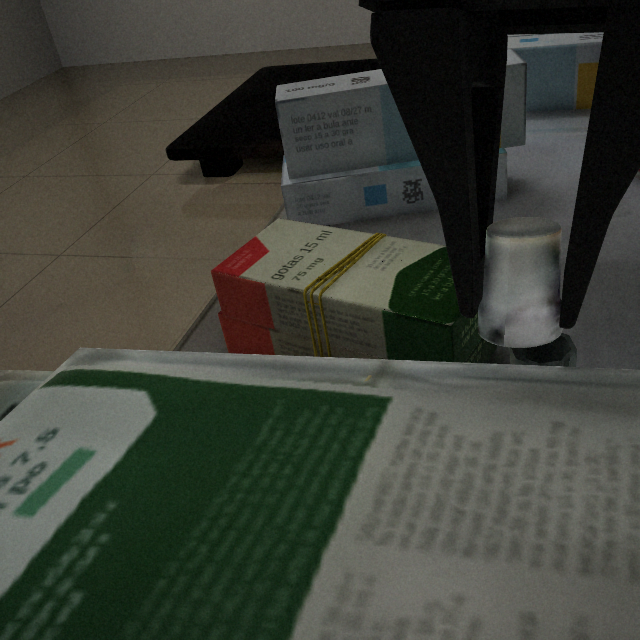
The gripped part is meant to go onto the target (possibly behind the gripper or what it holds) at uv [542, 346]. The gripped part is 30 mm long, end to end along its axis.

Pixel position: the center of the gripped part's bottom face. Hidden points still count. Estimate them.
(519, 331)
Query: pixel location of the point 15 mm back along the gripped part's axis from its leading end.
(521, 280)
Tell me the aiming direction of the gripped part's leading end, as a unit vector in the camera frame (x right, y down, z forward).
[0.08, 0.90, 0.42]
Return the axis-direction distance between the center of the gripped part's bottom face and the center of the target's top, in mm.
4.8
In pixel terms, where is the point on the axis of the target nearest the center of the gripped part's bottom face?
(543, 332)
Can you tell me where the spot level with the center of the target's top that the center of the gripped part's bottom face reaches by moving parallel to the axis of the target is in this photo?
(519, 345)
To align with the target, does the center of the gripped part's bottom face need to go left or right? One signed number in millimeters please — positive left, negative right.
-6.1
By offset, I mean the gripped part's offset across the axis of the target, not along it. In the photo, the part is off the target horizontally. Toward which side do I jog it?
The right side
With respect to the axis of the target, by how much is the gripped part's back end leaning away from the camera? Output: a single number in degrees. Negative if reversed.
10
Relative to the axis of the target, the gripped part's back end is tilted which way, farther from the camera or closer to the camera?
Farther
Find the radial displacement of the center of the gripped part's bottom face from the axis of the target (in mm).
6.1
